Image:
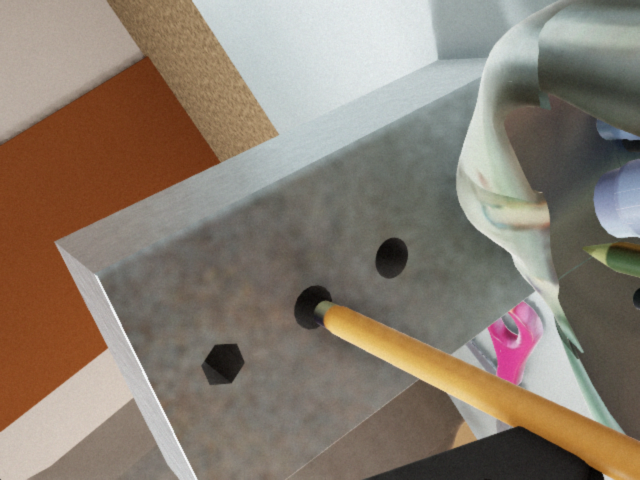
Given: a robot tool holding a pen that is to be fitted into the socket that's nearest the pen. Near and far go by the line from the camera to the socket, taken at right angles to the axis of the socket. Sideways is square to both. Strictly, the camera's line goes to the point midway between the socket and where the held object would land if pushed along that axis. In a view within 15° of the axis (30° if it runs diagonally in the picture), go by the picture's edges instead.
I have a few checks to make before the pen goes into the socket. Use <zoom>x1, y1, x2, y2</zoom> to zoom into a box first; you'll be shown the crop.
<zoom>280, 230, 400, 350</zoom>
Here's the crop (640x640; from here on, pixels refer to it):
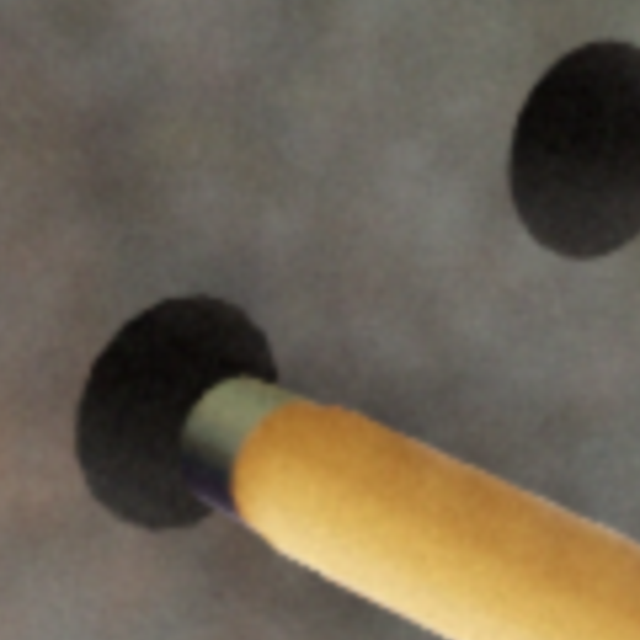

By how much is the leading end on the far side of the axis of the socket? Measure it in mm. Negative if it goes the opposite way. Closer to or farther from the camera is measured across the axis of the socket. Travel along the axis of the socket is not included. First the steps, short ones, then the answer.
Leading end at [218, 433], socket at [179, 413]
Gap along the axis ≈ 0.6 mm
Pushed straight in, it lands at [211, 430]
Its miss has a component of 36.5 px away from the camera
Scale that way ≈ 15.95 px/mm
Offset = 36.5 / 15.95 = 2.3 mm
Final answer: 2.3

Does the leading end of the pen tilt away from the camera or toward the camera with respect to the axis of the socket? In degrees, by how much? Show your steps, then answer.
If it were straight, the pen would be seen about 38° from end-on
It's seen about 41° from end-on
Its tail end leans 41 - 38 = 3° away from the camera, so its leading end points toward the camera
Final answer: toward, 3 degrees

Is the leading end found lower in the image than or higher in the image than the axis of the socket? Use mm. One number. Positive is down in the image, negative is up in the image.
0.0
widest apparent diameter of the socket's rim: 242 px
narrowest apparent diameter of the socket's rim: 191 px
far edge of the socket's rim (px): [264, 455]
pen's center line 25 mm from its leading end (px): [555, 597]
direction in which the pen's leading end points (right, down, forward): [-0.59, -0.21, 0.78]
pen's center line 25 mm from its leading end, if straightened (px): [535, 588]
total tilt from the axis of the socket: 3 degrees
